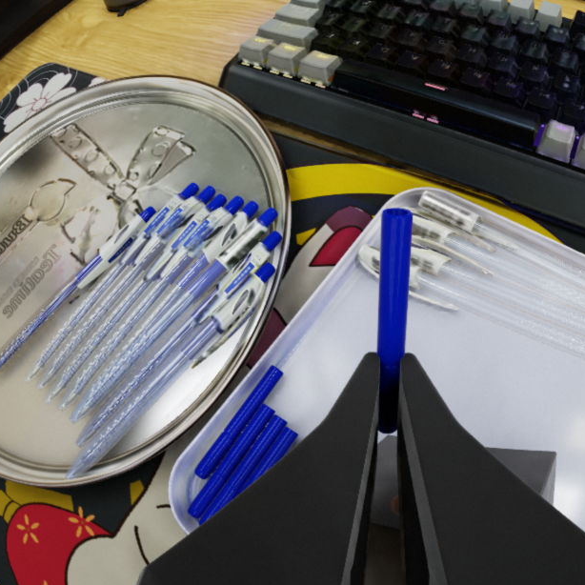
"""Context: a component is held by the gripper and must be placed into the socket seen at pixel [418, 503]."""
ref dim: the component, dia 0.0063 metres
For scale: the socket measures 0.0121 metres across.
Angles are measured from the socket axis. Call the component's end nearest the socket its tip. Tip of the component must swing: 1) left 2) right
2
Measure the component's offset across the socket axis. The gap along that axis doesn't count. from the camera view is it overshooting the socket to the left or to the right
to the left
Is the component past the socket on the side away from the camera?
Yes
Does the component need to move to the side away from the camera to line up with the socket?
No
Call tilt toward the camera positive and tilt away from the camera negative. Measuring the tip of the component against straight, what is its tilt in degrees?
-18°
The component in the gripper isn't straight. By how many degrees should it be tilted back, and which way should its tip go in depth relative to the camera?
18°, tip toward the camera
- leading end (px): [387, 428]
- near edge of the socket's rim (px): [420, 517]
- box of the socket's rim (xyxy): [393, 490, 443, 517]
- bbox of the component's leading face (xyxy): [374, 420, 399, 436]
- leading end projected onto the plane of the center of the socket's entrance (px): [391, 490]
